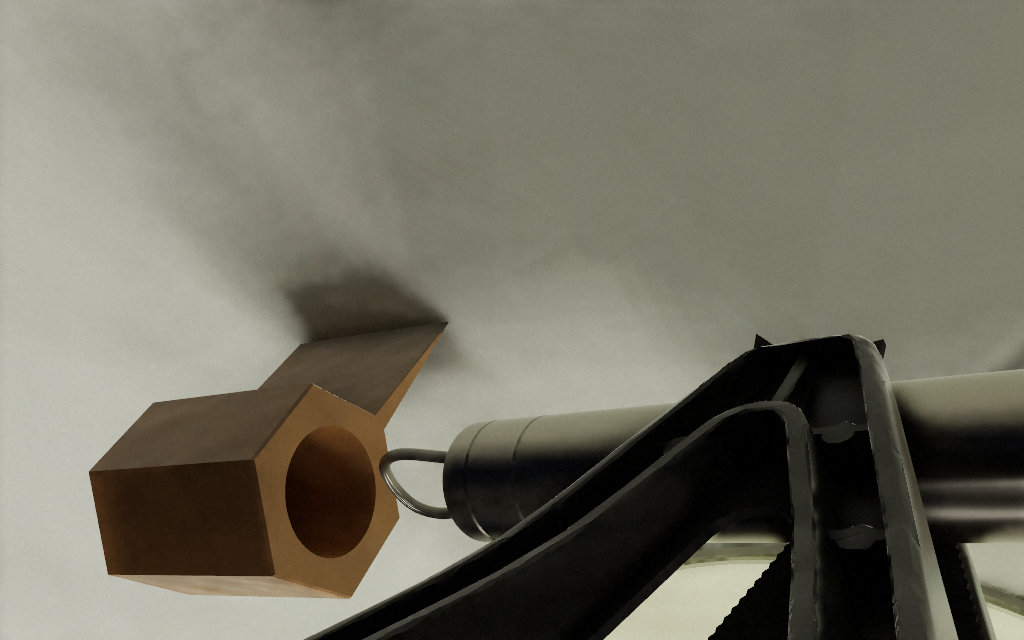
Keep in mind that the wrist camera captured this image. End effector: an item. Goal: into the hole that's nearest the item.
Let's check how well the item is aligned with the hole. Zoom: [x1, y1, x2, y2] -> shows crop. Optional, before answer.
[130, 90, 680, 640]
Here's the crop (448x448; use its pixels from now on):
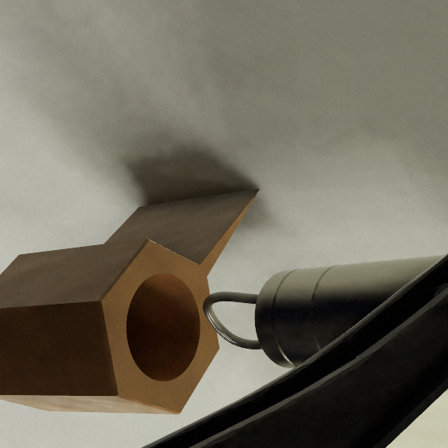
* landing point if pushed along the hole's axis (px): [142, 325]
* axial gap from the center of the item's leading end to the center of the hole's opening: 16.1 mm
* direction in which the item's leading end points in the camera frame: [-0.76, 0.14, 0.63]

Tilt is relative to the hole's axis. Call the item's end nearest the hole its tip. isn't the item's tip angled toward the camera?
no

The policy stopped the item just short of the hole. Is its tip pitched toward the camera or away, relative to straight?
Its tip is pitched away from the camera.
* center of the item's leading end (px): [211, 322]
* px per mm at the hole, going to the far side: 3.7
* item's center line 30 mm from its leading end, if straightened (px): [365, 314]
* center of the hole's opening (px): [165, 326]

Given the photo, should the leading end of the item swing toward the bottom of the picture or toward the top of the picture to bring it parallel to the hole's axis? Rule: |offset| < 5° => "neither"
neither

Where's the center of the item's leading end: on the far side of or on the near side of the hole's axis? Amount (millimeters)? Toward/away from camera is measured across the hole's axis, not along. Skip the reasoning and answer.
near side, 6.0 mm
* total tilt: 7°
